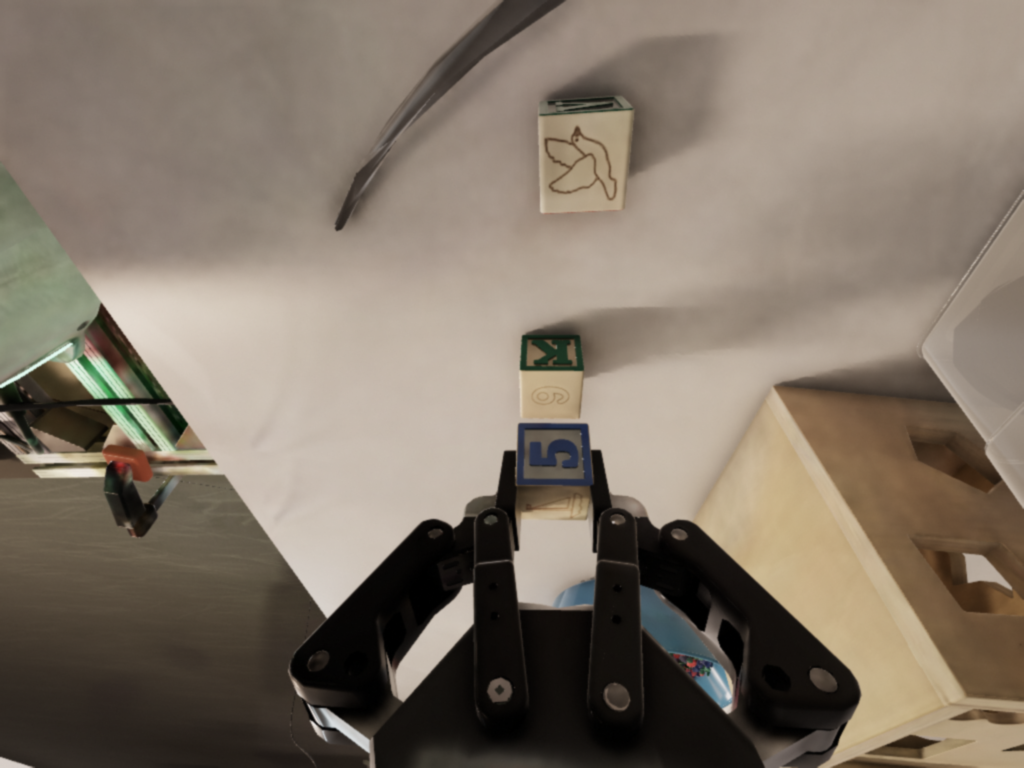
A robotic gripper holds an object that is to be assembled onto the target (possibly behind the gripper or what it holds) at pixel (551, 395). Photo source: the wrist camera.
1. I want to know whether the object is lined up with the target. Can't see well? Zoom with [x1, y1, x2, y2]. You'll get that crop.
[410, 270, 650, 510]
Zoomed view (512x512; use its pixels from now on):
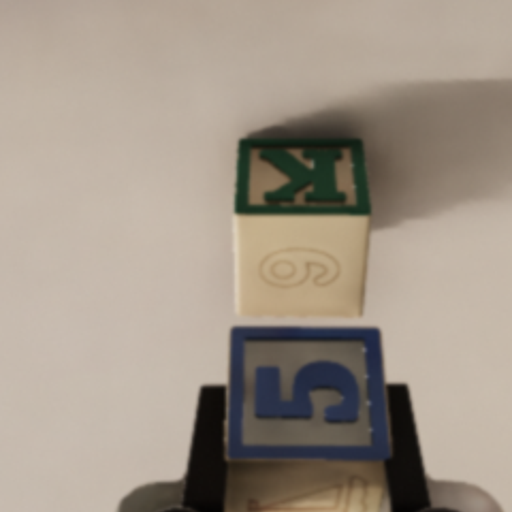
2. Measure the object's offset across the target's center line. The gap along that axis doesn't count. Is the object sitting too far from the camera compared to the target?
Yes
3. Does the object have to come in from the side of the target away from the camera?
Yes
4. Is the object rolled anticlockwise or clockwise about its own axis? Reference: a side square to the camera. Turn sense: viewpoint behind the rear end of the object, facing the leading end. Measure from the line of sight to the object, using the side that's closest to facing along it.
clockwise
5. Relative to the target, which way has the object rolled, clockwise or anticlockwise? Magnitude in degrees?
0.2° anticlockwise
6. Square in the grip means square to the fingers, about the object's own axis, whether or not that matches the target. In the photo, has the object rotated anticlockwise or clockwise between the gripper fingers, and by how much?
It has rotated 2.4° clockwise between the fingers.
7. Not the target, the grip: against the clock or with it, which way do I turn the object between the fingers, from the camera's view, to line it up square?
against
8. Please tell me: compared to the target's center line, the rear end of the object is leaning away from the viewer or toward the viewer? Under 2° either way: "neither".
away
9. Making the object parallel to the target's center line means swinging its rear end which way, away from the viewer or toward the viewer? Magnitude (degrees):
10.3° toward
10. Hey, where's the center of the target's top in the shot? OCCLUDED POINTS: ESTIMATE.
(300,268)
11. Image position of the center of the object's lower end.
(302,368)
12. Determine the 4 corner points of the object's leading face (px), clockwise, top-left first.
(229,324), (381,325), (369,407), (233,405)
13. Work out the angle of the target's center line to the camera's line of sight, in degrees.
41.0
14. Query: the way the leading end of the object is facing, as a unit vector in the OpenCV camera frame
[0.04, -0.76, 0.65]
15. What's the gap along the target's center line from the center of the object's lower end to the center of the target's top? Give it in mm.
23 mm
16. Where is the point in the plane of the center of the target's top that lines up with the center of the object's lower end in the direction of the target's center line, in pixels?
(301,292)
